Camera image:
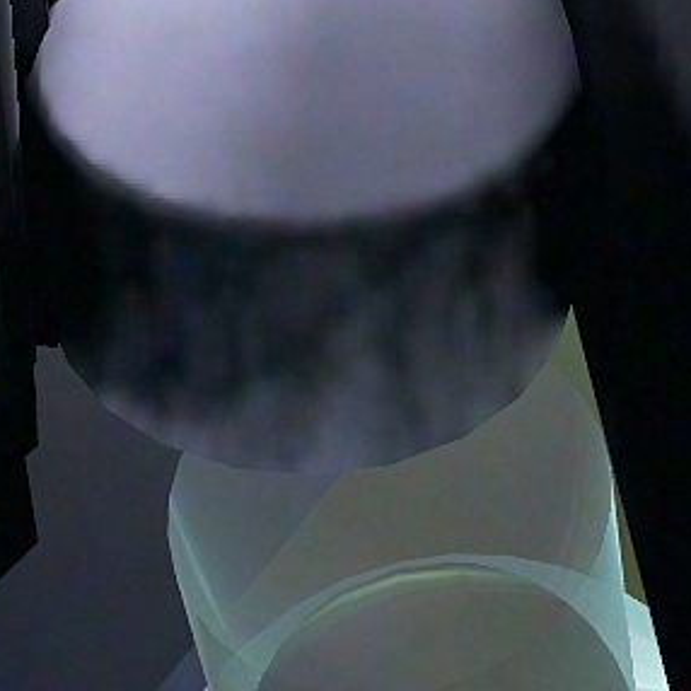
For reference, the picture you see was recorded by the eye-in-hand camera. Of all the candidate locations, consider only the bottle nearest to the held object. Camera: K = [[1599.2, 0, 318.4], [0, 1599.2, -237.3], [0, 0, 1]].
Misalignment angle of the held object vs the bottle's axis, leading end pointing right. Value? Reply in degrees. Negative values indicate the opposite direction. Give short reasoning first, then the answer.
Leading end at (310, 270)
10 mm back along its center line: (306, 104)
If it were straight, that would be at (275, 105)
The difference has a component of 30.5 px right
At about 22.09 px/mm, that's 30.5 / 22.09 = 1.4 mm
Its tail end leans asin(1.4 / 10) = 8° that way, so its leading end points left
So: -8
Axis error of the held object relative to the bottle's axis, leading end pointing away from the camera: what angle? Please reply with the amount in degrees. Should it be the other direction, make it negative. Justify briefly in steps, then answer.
If it were straight, the held object would be seen about 47° from end-on
It's seen about 46° from end-on
Its tail end leans 47 - 46 = 1° closer to the camera, so its leading end points farther from the camera
So: +1
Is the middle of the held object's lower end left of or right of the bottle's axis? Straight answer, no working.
Left
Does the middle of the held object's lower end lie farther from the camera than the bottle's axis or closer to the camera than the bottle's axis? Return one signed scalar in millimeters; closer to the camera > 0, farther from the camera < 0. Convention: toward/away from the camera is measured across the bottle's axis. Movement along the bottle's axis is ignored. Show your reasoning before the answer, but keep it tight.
Leading end at (310, 270), bottle at (386, 482)
Gap along the axis ≈ 11.4 mm
Pushed straight on, it lands at (345, 437)
Its miss has a component of 52.2 px farther from the camera
Scale that way ≈ 16.33 px/mm
Offset = 52.2 / 16.33 = 3.2 mm
So: -3.2
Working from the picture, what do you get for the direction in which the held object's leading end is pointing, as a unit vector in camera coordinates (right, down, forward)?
[0.01, 0.90, 0.44]
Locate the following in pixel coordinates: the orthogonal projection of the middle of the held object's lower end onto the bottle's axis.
(352, 311)
